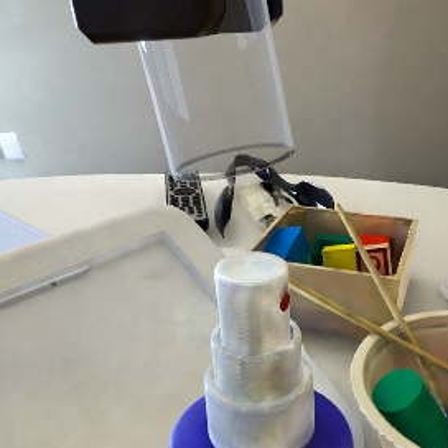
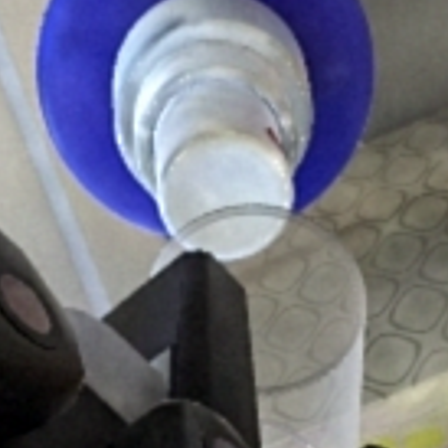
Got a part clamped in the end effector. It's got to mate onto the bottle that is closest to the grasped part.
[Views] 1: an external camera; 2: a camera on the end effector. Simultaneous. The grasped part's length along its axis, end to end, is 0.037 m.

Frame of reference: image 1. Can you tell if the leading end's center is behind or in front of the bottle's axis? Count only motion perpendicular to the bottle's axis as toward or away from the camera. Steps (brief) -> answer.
Image 1: leading end at (233, 162), bottle at (251, 265)
Image 2: leading end at (256, 302), bottle at (226, 198)
Let g be the gap along the axis, d the offset away from image 1's camera, and s the offset to the right in image 1
s ≈ -2.4 mm
In image 1 it looks 19.2 mm out along the axis: 0.9 g + 0.44 d + 0.01 s = 19.2
In image 2 it looks 1.4 mm across the axis (right is positive): -0.81 d + 0.58 s = 1.4
Solving: g = 23.0 mm, d = -3.4 mm
=> In front
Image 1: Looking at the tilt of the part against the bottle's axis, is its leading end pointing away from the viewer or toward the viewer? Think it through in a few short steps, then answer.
If it were straight, the part would be seen about 75° from end-on
It's seen about 79° from end-on
Its rear end leans 79 - 75 = 4° away from the viewer, so its leading end points toward the viewer
=> Toward
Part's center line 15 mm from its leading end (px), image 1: (213, 74)
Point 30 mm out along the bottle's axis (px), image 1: (244, 119)
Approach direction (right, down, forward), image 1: [0.00, 0.85, 0.53]
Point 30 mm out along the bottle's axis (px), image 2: (241, 295)
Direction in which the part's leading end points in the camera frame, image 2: [0.05, -0.57, 0.82]
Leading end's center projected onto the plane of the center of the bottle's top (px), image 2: (243, 227)
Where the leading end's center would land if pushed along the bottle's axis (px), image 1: (240, 273)
